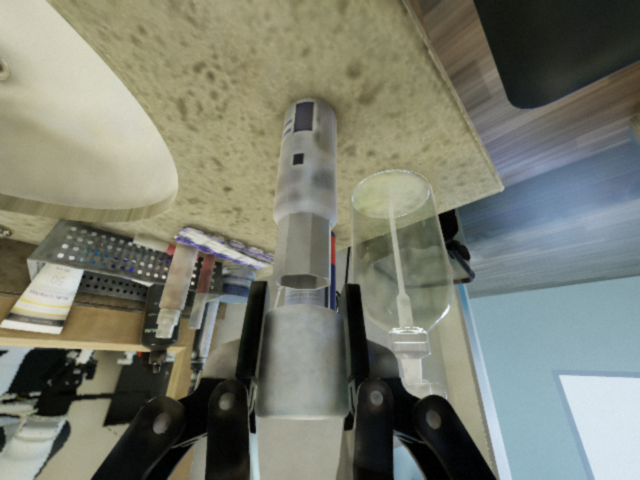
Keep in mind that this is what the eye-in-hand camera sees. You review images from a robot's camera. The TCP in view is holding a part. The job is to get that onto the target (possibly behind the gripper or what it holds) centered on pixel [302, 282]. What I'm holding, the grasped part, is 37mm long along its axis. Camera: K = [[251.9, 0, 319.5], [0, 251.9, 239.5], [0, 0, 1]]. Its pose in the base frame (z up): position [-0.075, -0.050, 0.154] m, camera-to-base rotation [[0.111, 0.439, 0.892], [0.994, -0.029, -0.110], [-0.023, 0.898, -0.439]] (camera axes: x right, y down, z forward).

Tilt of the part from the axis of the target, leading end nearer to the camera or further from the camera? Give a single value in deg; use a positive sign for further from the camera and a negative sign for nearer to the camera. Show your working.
If it were straight, the part would be seen about 81° from end-on
It's seen about 70° from end-on
Its rear end leans 81 - 70 = 11° nearer to the camera, so its leading end points further from the camera
Answer: 11

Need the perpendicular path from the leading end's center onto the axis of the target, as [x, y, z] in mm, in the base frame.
[6.0, -3.0, 0.0]

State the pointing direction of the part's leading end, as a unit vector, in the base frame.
[0.19, -0.05, -0.98]

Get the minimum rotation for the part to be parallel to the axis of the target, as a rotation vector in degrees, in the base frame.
[3, 11, 0]

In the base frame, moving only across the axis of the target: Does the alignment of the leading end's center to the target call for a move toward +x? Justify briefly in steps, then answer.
Move to the right ≈ -1.8 mm, along [0.18, 0.98, 0.00]
Move further from the camera ≈ 6.4 mm, along [0.98, -0.18, 0.00]
x: -1.8 × 0.18 + 6.4 × 0.98 = 5.9 mm
Answer: yes

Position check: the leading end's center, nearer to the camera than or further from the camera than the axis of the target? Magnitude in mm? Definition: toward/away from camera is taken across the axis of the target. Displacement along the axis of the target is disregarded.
nearer, 6.4 mm

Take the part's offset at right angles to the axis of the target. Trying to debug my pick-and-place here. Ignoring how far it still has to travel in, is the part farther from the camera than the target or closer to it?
Closer

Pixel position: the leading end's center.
(304, 318)

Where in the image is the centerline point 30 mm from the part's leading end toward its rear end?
(301, 396)

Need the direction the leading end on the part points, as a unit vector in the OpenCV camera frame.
[0.00, -0.79, 0.61]

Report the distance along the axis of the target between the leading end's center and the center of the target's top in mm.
18.4 mm

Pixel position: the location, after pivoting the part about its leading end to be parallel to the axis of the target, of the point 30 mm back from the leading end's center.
(300, 396)

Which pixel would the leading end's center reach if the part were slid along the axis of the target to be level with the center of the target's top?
(306, 278)

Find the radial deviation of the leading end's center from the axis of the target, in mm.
6.7 mm
